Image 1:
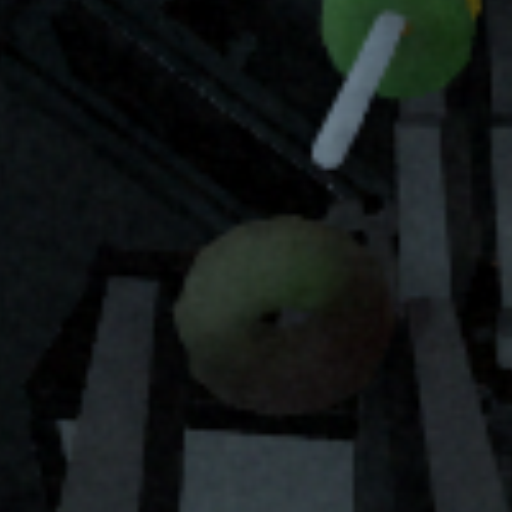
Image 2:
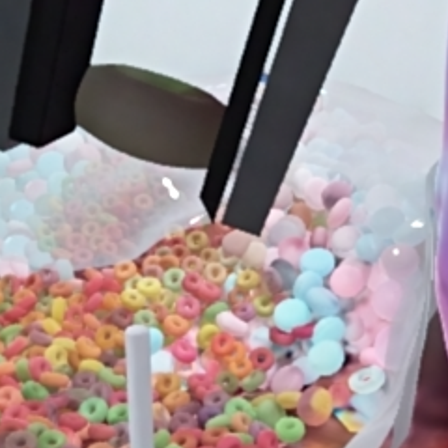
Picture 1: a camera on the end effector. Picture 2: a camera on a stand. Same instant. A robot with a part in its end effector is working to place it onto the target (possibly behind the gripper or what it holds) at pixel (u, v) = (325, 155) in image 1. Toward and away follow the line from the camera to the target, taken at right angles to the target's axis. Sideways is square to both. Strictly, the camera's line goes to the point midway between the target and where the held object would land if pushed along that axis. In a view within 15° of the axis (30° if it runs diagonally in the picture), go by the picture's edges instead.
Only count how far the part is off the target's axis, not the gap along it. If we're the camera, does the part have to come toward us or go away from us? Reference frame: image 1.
away from us
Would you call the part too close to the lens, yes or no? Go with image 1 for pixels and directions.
Yes
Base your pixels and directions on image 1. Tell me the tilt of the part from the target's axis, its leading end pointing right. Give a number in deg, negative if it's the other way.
-17
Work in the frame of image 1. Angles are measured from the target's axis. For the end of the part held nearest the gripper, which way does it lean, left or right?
right
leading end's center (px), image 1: x=284, y=288
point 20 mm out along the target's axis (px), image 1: x=267, y=270
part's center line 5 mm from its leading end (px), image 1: x=285, y=326
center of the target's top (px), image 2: x=137, y=329
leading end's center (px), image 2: x=147, y=149
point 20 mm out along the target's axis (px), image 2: x=128, y=169
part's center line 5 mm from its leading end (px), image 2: x=158, y=106
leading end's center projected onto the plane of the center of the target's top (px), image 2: x=154, y=328
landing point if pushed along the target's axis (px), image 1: x=347, y=158
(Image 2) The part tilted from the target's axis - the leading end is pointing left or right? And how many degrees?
17° left
